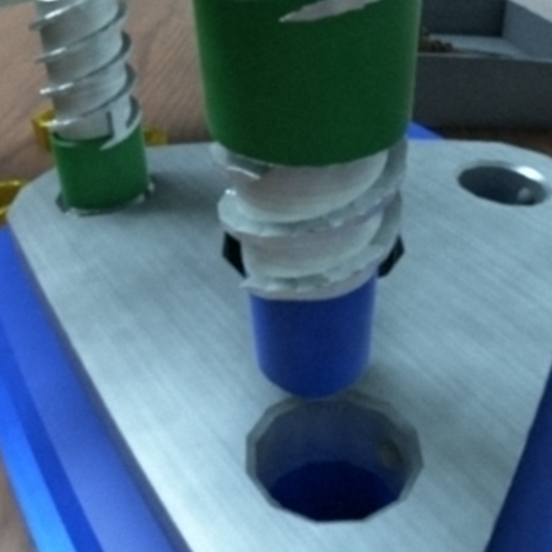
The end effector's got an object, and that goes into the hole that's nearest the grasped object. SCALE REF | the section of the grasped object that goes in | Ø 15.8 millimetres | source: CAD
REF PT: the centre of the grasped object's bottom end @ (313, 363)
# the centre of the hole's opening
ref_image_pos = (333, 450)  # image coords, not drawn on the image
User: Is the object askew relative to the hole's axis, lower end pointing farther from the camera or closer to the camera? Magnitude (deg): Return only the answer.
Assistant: farther, 8 degrees
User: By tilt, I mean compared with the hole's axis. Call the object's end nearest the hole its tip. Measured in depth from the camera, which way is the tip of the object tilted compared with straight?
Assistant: Away from the camera
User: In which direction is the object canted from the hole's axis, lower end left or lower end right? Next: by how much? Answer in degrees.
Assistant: right, 1 degree
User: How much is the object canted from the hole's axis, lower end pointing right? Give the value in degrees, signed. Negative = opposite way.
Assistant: 1
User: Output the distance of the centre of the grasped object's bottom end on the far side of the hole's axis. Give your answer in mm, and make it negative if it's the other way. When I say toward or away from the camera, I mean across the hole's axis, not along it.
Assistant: 12.3
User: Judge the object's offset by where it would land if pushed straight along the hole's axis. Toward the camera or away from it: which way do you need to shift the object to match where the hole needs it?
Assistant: Toward
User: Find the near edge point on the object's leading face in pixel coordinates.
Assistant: (312, 404)
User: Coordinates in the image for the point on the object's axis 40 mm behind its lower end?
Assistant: (308, 105)
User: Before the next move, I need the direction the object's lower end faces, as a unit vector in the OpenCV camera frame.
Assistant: [0.01, 0.56, 0.83]
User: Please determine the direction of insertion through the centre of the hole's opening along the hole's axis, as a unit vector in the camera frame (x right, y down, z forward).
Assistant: [-0.01, 0.67, 0.74]
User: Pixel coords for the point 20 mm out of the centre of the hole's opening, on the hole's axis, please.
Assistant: (338, 333)
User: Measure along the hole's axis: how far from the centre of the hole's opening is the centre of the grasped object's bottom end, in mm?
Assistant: 4.3 mm
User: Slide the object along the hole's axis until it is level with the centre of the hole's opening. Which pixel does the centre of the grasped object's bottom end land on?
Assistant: (313, 385)
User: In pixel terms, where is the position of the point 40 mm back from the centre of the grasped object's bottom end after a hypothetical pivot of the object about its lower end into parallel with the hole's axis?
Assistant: (315, 83)
